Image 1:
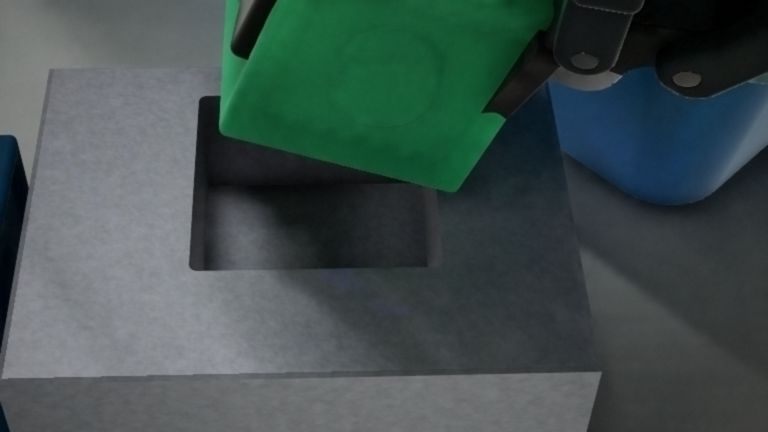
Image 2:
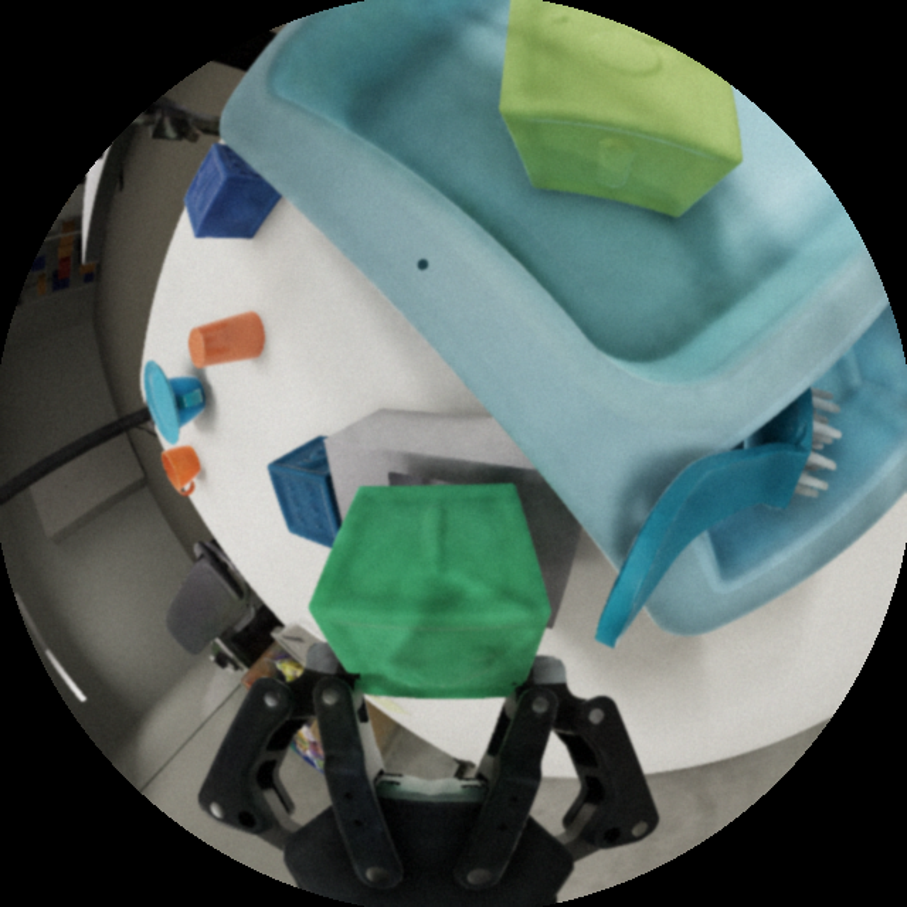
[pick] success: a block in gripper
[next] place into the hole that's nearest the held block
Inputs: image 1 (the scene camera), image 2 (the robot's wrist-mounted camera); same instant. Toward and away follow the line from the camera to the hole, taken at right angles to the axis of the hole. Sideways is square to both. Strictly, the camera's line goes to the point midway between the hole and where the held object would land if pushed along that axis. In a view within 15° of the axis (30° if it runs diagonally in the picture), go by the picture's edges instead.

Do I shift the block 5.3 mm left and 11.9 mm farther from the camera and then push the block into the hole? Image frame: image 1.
No. That move goes the wrong way. Swing the block's back end 21° left, pivoting on its leading end. Move the block 5.3 mm left and 11.9 mm closer to the camera. Then guide it straight in.
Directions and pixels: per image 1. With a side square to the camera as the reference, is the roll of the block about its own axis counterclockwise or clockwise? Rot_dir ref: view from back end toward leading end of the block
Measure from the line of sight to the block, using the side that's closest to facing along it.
counterclockwise
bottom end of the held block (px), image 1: (338, 78)
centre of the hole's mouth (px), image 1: (315, 176)
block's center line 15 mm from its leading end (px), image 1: (363, 32)
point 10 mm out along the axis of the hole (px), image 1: (314, 146)
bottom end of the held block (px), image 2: (439, 542)
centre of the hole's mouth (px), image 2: (446, 532)
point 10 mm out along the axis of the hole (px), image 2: (438, 546)
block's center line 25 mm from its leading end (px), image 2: (436, 592)
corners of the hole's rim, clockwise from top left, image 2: (387, 471), (509, 492), (501, 586), (401, 560)
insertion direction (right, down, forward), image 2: [0.36, -0.40, 0.84]
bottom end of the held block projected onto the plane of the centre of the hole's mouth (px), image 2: (457, 514)
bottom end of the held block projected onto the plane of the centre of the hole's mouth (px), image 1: (337, 139)
